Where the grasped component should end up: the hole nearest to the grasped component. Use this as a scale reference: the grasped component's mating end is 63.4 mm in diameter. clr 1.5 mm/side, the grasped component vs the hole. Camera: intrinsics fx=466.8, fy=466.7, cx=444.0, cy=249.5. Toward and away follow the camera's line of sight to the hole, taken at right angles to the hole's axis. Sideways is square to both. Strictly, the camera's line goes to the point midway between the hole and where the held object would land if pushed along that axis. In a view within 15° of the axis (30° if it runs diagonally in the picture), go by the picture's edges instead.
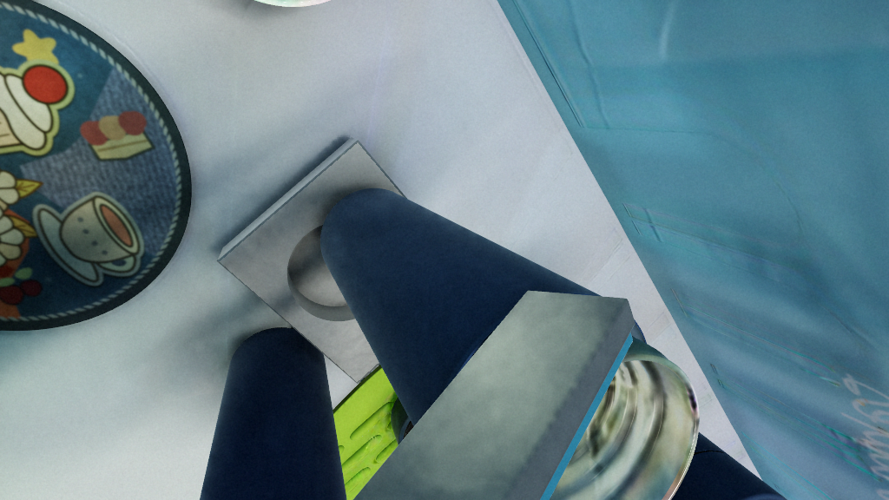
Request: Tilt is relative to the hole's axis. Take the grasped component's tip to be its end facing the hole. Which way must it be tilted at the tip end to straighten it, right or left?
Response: right
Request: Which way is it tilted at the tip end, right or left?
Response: left
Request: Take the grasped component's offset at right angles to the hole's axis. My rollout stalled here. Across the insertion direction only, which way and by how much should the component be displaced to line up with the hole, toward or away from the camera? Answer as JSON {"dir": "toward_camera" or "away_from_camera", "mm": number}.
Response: {"dir": "away_from_camera", "mm": 13.4}
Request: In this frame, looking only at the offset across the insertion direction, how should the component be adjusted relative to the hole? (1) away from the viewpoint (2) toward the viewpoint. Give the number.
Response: 1
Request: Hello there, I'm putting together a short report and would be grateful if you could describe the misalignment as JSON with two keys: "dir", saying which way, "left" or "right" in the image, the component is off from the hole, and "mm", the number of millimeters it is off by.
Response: {"dir": "right", "mm": 25.7}
